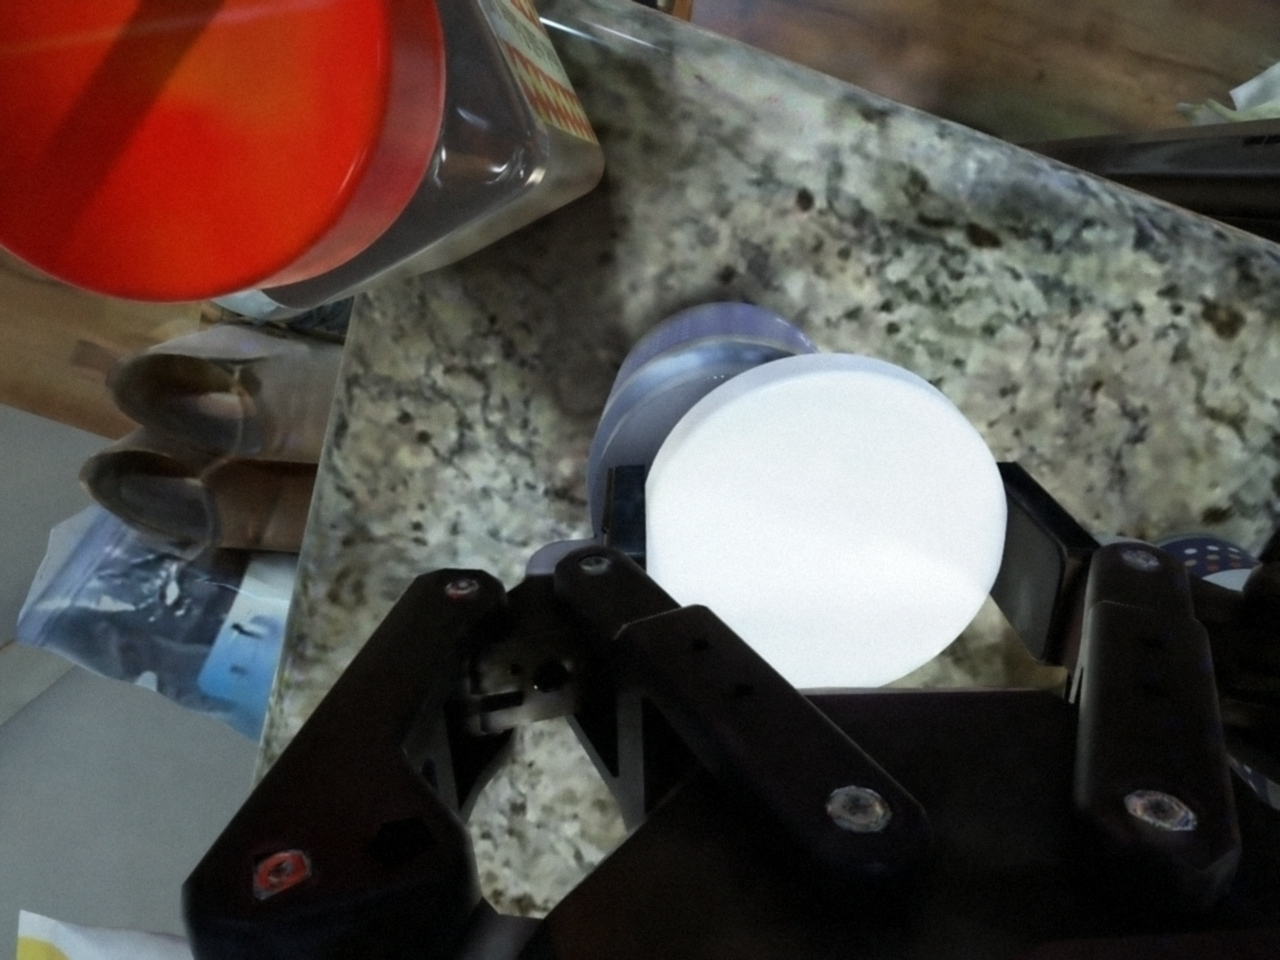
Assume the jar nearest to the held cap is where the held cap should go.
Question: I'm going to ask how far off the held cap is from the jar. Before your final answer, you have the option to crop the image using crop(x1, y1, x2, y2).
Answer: crop(480, 170, 1200, 890)
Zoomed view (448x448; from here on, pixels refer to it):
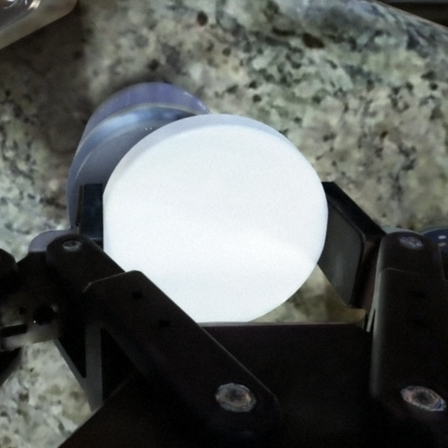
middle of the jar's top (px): (157, 214)
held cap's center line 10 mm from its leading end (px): (212, 234)
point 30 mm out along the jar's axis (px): (163, 255)
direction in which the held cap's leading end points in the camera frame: [0.02, -0.38, 0.93]
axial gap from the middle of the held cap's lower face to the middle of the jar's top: 10.4 mm
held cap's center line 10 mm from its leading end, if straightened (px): (211, 232)
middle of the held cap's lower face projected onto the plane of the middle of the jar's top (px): (202, 206)

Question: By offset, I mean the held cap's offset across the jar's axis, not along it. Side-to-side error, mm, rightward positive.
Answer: 14.6 mm

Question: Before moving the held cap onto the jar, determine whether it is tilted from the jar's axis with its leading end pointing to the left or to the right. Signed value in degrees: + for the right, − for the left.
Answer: -1

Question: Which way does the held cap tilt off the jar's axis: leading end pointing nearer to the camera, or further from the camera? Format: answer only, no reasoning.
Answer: nearer

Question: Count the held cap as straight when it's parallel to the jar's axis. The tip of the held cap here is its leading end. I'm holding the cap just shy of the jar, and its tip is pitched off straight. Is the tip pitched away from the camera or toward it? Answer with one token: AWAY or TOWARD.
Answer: TOWARD
